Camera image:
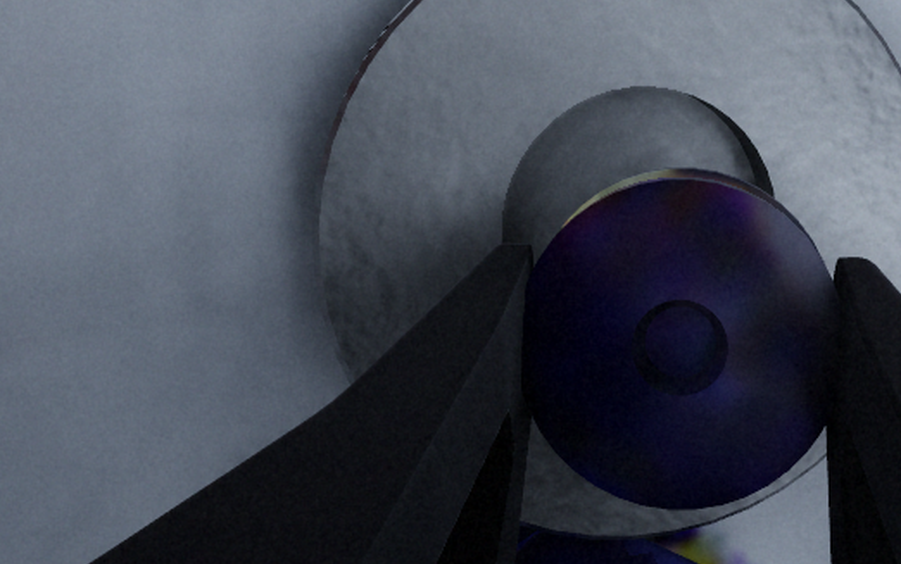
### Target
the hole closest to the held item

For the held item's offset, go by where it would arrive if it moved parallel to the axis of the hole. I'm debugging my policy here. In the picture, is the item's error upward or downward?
Downward

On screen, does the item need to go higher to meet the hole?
Yes

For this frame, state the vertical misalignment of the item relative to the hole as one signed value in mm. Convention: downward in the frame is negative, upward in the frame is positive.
-6 mm

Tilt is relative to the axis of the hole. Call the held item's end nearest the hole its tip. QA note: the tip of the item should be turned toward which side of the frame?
Left

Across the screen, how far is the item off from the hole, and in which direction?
1 mm to the right

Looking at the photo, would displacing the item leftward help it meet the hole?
Yes
